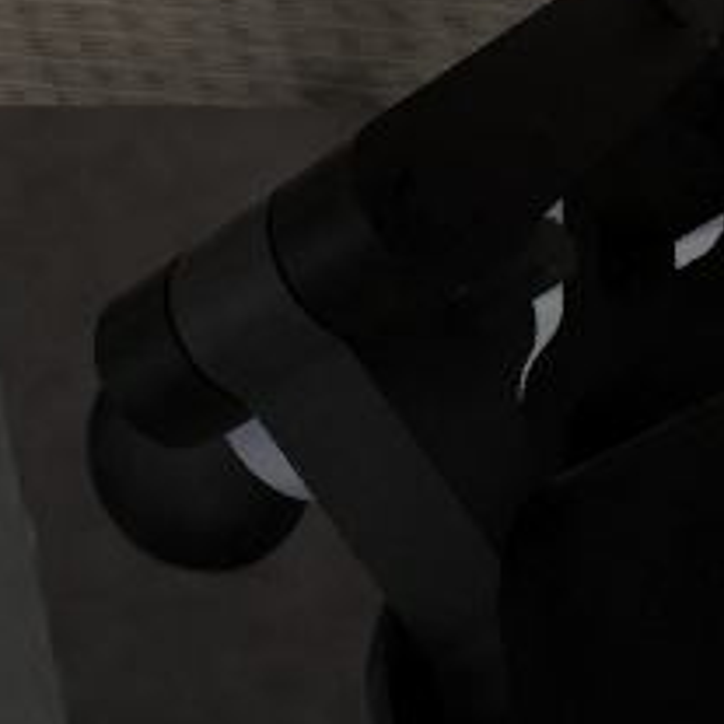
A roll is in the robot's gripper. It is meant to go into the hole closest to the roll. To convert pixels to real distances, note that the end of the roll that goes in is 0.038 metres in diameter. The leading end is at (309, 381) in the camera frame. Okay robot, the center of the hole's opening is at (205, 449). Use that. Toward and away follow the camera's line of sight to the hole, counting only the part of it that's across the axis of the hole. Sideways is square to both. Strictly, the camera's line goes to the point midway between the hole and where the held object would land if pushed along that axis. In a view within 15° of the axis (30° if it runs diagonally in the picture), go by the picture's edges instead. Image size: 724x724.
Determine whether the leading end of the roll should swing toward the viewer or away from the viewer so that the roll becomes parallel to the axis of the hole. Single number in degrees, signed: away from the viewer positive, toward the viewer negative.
0
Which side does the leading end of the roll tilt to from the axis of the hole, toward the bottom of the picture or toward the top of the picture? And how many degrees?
up, 10°
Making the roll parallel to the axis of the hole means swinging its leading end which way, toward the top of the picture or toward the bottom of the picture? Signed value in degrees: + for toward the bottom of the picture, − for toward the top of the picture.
10
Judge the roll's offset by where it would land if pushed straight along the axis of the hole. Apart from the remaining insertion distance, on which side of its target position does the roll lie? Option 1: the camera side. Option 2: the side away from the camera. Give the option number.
2
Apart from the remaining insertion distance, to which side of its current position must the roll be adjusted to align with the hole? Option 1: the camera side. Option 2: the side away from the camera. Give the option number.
1
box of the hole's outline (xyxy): [86, 335, 314, 571]
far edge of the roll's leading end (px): (382, 323)
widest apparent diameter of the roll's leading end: 238 px
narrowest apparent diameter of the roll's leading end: 194 px
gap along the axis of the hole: 17.8 mm
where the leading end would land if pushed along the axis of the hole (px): (254, 424)
